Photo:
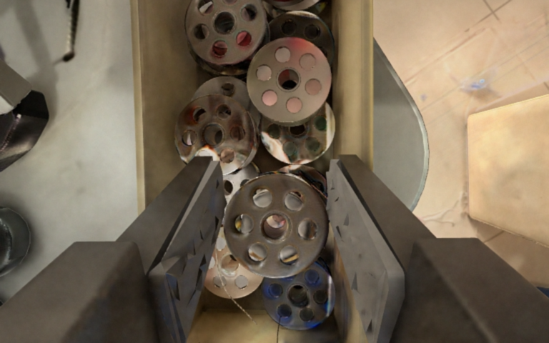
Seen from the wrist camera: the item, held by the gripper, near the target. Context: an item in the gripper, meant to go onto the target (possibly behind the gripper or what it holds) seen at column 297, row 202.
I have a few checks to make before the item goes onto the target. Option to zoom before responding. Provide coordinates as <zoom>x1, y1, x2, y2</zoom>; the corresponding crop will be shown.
<zoom>170, 100, 390, 320</zoom>
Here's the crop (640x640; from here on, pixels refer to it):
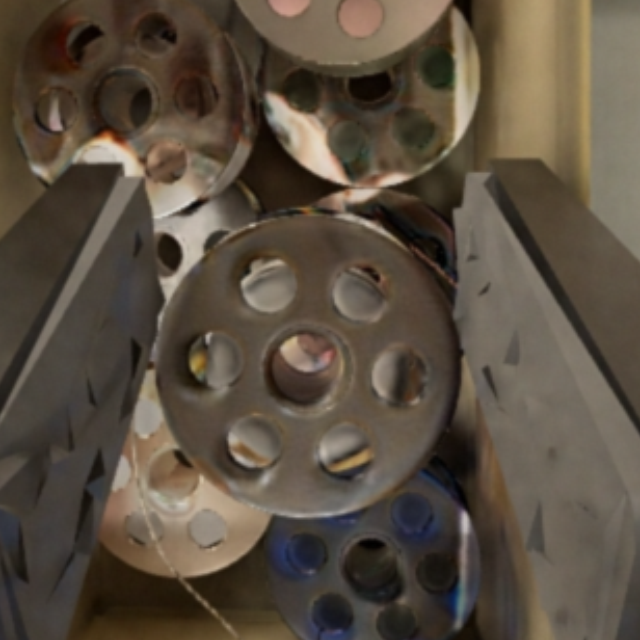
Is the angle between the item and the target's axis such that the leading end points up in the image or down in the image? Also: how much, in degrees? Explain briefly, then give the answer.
Leading end at (309, 340)
10 mm back along its center line: (307, 366)
If it were straight, that would be at (300, 362)
The difference has a component of 4.2 px down in the image
At about 11.58 px/mm, that's 4.2 / 11.58 = 0.4 mm
Its rear end leans asin(0.4 / 10) = 2° that way, so its leading end points up in the image
Answer: 2° up
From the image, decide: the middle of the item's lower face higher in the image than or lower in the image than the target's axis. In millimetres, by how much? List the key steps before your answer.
Leading end at (309, 340), target at (369, 297)
Gap along the axis ≈ 18.3 mm
Pushed straight on, it lands at (321, 312)
Its miss has a component of 15.8 px down in the image
Scale that way ≈ 8.34 px/mm
Offset = 15.8 / 8.34 = 1.9 mm
Answer: 1.9 mm lower
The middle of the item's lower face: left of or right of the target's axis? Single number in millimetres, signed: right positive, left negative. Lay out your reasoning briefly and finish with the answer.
Leading end at (309, 340), target at (369, 297)
Gap along the axis ≈ 18.3 mm
Pushed straight on, it lands at (321, 312)
Its miss has a component of 48.8 px left
Scale that way ≈ 8.37 px/mm
Offset = 48.8 / 8.37 = 5.8 mm
Answer: -5.8
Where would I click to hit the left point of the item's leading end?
(175, 340)
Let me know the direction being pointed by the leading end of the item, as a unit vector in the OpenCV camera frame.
[0.02, -0.06, 1.00]
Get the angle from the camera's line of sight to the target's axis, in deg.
8
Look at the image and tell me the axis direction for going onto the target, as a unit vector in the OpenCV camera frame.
[0.08, -0.02, 1.00]
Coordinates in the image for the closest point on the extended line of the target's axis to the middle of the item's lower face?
(369, 322)
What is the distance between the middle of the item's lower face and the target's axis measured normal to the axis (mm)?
6.1
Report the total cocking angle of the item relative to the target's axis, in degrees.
4
